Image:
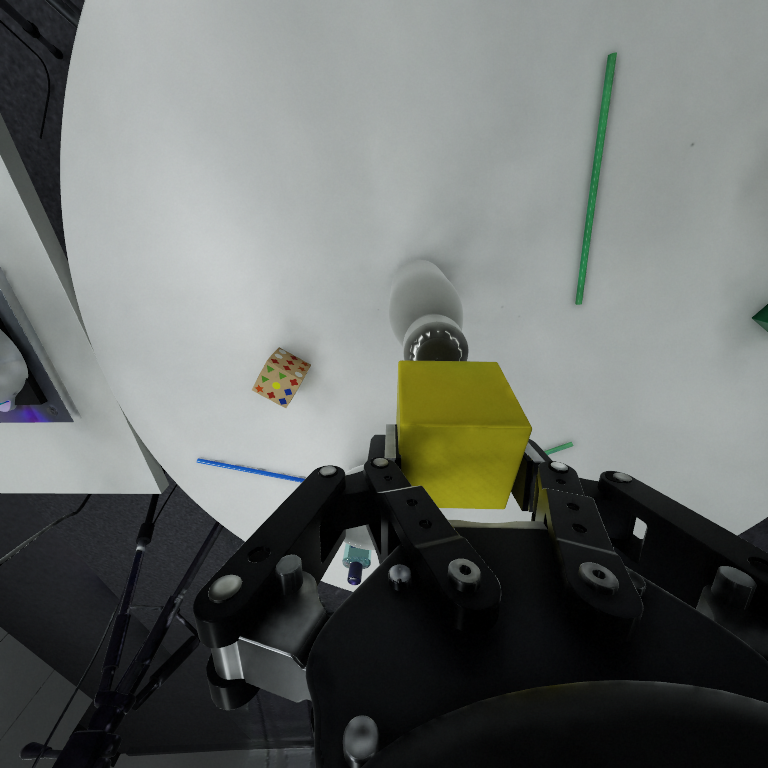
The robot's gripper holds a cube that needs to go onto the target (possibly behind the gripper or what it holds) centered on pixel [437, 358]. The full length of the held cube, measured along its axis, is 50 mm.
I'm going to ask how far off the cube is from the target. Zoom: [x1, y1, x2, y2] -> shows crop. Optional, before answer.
[320, 290, 560, 530]
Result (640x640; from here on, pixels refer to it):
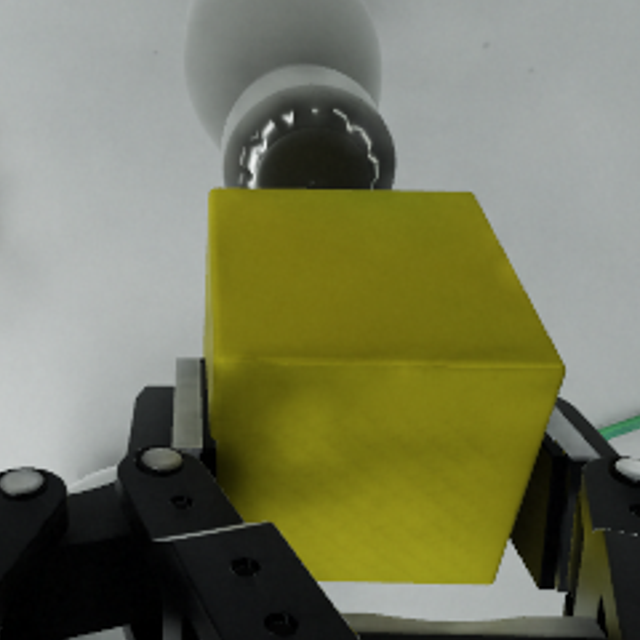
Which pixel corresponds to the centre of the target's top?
[312, 183]
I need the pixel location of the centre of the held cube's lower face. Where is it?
[327, 292]
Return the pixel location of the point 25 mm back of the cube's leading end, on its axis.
[345, 376]
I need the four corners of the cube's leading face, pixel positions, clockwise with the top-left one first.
[208, 184], [474, 188], [430, 386], [201, 382]
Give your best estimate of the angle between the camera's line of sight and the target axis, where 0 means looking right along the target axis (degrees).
23
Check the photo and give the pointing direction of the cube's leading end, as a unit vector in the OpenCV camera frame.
[0.02, -0.55, 0.83]
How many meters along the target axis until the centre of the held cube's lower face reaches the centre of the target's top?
0.0422 m
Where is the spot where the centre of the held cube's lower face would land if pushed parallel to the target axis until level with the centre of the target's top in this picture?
[307, 208]
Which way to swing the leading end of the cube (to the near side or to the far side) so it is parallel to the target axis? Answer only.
far side
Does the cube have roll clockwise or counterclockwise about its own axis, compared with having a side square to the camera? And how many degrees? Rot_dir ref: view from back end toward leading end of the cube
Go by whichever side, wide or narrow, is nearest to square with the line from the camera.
15° clockwise
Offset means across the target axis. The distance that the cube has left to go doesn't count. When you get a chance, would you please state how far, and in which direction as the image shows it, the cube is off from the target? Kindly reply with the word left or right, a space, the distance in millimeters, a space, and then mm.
left 2.6 mm
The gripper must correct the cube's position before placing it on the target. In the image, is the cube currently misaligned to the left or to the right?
To the left
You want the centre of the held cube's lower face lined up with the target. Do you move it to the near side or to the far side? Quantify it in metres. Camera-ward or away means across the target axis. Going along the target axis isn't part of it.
0.0062 m to the near side
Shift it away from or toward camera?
Toward
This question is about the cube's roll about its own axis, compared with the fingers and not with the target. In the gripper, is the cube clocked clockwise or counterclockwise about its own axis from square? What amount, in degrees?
1° clockwise
